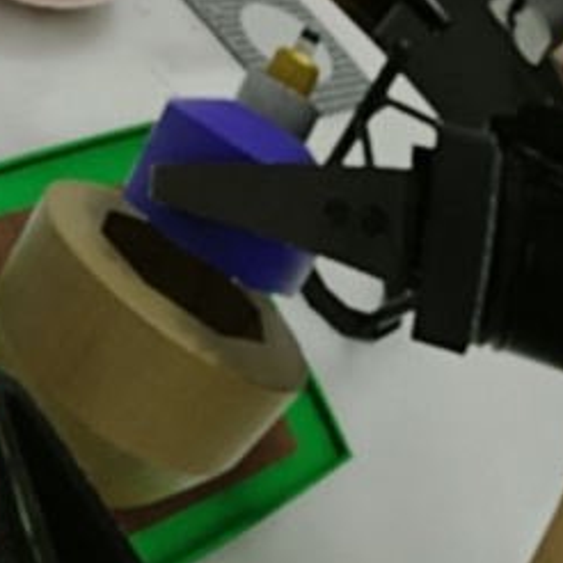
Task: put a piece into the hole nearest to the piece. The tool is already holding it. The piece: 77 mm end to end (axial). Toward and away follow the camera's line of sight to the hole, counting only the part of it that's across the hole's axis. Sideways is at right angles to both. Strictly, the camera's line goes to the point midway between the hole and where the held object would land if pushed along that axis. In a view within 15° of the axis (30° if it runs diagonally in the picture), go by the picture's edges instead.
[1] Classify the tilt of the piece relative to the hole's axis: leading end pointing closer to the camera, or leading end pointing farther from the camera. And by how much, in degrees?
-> 2° closer
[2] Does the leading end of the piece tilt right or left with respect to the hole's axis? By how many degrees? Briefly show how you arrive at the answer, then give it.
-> Leading end at (207, 236)
50 mm back along its center line: (277, 104)
If it were straight, that would be at (286, 110)
The difference has a component of 10.8 px left
At about 3.27 px/mm, that's 10.8 / 3.27 = 3.3 mm
Its tail end leans asin(3.3 / 50) = 4° that way, so its leading end points right
=> 4° right
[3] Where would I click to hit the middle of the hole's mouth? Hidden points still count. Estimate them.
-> (186, 272)
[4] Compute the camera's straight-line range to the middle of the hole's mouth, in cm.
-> 24.1 cm
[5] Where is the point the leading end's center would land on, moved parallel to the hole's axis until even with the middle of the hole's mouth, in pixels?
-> (184, 271)
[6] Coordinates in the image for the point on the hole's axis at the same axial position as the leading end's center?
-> (209, 237)
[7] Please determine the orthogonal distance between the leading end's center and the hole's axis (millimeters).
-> 0.7
